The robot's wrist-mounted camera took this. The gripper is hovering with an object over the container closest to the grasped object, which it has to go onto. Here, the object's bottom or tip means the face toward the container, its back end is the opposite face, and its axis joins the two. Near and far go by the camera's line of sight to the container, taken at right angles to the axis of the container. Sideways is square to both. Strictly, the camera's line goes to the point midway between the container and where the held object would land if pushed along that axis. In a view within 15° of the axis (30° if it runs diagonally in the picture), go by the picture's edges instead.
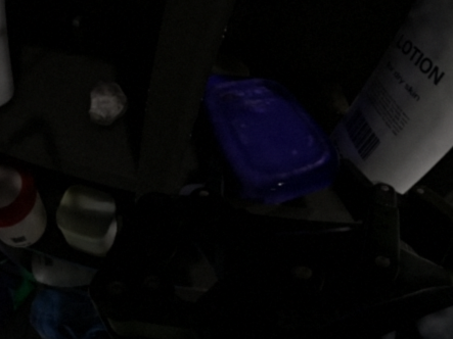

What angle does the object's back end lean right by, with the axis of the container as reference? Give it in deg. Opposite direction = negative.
-16
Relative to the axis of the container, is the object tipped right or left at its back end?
left
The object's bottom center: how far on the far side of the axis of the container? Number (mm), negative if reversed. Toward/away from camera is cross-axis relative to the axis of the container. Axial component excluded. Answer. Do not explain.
-31.5
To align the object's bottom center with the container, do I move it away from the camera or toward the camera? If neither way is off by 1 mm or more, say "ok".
away
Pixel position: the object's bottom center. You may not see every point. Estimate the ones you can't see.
(262, 132)
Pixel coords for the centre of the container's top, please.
(258, 117)
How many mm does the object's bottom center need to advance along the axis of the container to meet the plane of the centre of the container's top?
14.5 mm
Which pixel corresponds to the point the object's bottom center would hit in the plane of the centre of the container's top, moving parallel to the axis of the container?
(254, 146)
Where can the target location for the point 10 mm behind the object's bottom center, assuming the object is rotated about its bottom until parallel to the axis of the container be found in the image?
(268, 121)
